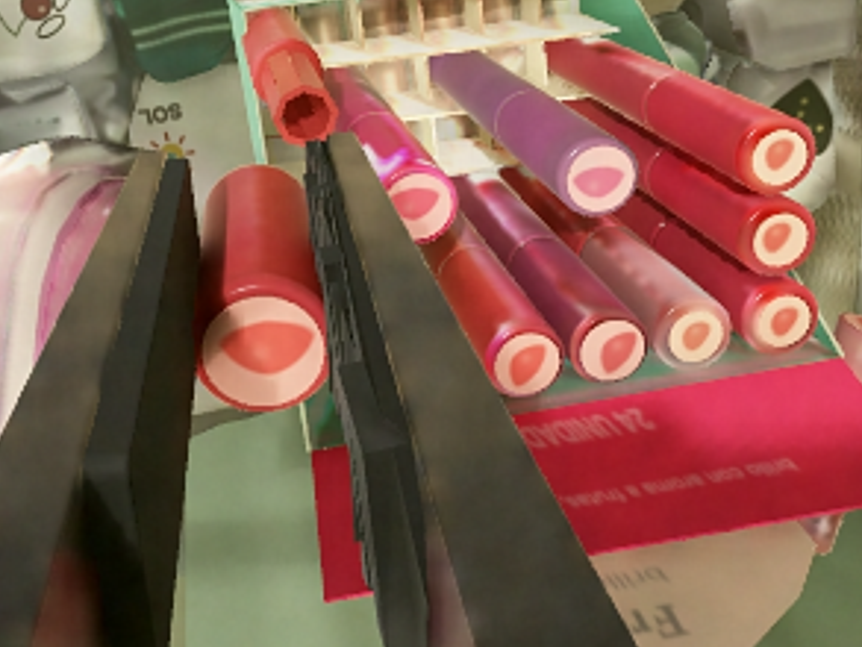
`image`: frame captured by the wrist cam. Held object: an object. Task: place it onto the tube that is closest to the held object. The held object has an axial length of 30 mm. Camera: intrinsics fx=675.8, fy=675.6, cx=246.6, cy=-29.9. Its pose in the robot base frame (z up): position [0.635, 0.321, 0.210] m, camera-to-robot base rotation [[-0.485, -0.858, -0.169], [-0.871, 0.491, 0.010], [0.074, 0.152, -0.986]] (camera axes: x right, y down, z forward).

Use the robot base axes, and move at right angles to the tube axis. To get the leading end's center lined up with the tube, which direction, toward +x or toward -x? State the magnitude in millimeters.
-x, 1 mm
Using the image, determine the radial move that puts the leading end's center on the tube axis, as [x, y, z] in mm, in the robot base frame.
[-0.9, -13.0, 0.0]
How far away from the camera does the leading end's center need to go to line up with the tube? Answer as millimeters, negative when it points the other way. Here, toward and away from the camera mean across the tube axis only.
-2
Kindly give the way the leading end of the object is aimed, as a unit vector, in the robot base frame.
[-0.02, -0.07, -1.00]
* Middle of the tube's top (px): (306, 116)
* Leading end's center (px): (257, 213)
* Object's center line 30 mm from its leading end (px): (263, 351)
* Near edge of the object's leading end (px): (242, 164)
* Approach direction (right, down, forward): [-0.07, -0.15, 0.99]
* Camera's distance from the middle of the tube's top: 13.5 cm
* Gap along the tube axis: 26 mm
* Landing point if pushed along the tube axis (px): (245, 145)
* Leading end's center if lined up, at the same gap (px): (333, 177)
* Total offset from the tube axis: 13 mm
